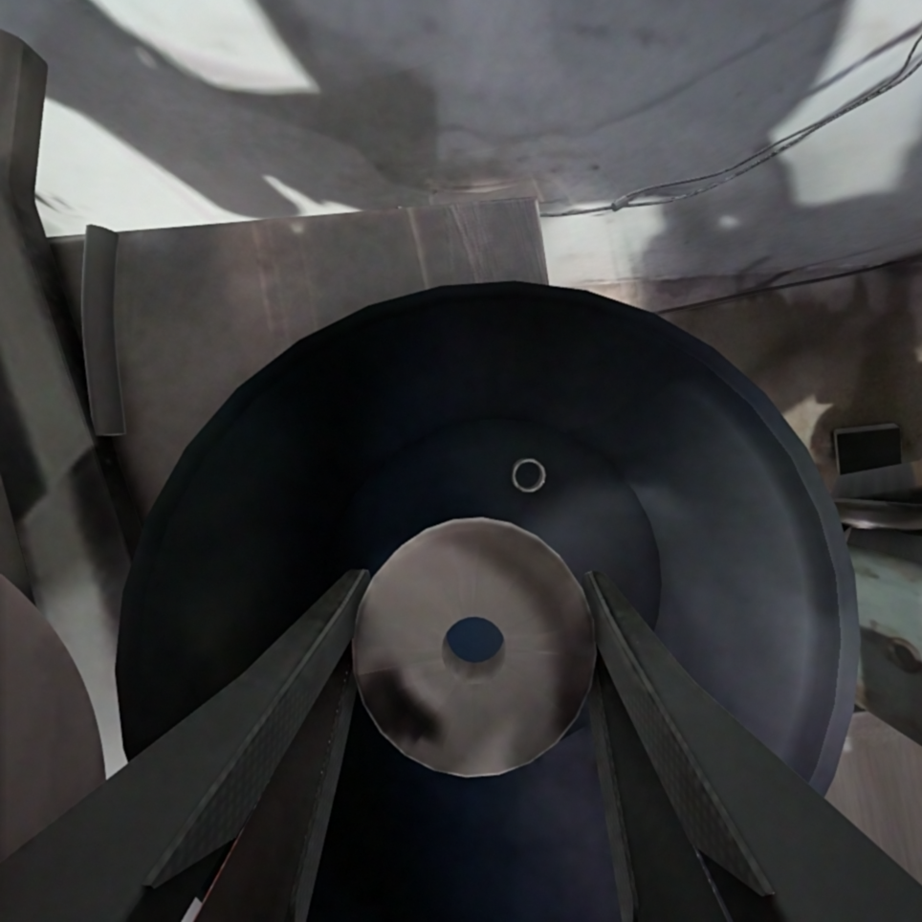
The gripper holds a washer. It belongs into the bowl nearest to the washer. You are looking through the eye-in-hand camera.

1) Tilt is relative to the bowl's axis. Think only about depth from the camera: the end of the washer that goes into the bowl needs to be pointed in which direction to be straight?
Toward the camera
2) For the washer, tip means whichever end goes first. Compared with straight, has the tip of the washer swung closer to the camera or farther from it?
farther
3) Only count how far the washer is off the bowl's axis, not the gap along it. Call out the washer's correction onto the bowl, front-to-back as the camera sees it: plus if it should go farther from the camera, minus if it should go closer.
+11.1 mm
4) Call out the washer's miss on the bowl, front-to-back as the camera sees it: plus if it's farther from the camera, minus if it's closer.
-11.1 mm
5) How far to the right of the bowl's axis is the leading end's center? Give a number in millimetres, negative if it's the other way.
-8.8
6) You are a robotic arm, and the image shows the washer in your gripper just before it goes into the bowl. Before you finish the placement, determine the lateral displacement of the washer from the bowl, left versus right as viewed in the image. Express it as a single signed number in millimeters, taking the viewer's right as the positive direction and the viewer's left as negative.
-8.8 mm
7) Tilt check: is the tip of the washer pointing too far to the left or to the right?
right
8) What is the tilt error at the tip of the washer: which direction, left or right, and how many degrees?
Right, 3°
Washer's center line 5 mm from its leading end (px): [474, 641]
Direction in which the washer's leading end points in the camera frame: [0.00, 0.09, 1.00]
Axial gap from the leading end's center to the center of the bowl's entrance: 6.6 mm
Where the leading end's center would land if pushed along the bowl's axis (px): [474, 618]
